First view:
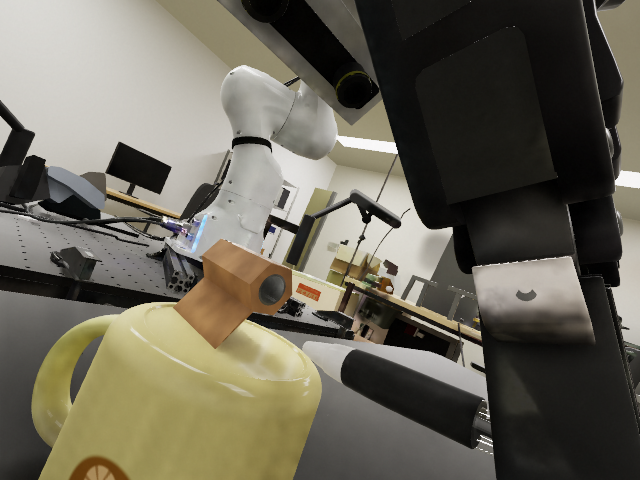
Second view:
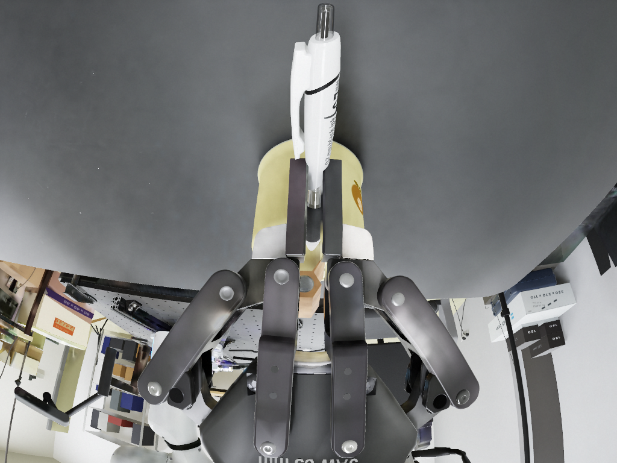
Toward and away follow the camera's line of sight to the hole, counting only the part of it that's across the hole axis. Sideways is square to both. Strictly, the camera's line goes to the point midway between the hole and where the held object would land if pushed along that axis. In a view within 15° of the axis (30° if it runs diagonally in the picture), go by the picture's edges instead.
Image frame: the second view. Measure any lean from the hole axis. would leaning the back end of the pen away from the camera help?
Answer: yes
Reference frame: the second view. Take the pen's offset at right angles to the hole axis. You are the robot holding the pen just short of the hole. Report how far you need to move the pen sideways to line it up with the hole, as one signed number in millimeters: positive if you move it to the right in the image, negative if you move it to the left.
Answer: -4 mm
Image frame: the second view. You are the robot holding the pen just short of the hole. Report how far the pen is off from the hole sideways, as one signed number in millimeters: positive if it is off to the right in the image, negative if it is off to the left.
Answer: +4 mm
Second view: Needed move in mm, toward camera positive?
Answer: 10 mm
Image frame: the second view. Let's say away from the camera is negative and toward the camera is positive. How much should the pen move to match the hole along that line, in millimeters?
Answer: +10 mm
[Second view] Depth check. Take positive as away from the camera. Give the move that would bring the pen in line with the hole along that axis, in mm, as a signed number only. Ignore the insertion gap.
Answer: -10
